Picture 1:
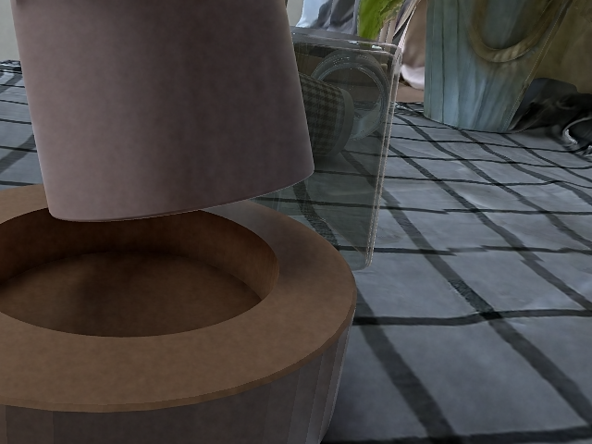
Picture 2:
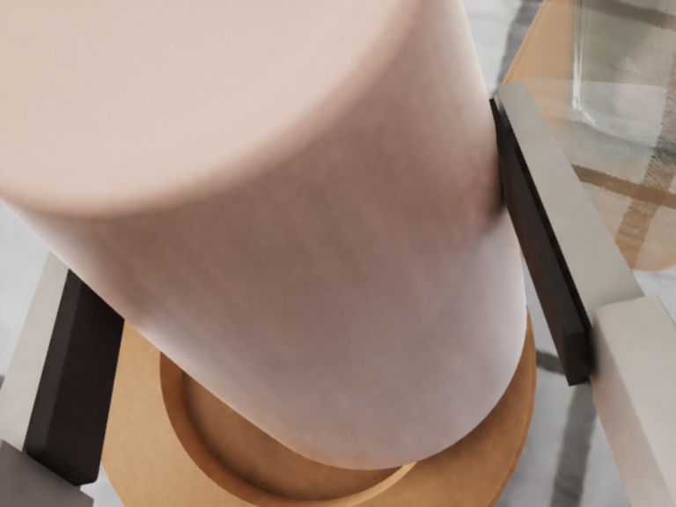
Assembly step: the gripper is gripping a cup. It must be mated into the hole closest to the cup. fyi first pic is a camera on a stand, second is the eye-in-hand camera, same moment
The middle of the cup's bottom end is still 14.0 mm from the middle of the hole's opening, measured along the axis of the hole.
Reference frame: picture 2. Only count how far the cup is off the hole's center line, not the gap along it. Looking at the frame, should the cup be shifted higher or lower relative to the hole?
Lower
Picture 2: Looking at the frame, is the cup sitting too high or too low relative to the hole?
Too high
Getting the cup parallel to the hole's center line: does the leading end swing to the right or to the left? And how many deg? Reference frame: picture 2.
Left, 10°
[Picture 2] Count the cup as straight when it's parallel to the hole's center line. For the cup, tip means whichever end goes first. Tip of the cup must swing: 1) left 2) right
1
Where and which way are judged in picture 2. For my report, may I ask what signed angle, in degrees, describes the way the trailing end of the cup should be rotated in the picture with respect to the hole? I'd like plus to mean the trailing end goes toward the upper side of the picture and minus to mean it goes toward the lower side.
-15°
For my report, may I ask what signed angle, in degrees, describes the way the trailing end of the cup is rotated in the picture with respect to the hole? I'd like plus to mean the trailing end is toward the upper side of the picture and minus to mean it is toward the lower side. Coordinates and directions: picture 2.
+15°
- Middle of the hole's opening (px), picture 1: (133, 252)
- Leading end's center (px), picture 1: (187, 187)
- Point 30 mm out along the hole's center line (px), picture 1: (138, 144)
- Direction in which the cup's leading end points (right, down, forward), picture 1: [0.13, 0.96, 0.24]
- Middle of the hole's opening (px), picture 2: (303, 358)
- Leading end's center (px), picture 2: (369, 312)
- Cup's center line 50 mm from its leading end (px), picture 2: (312, 218)
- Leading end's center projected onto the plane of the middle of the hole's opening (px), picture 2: (371, 317)
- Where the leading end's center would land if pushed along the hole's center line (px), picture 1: (184, 231)
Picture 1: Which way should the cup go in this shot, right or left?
It should go left.
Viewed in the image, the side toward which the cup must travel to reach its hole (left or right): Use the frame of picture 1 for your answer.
Left
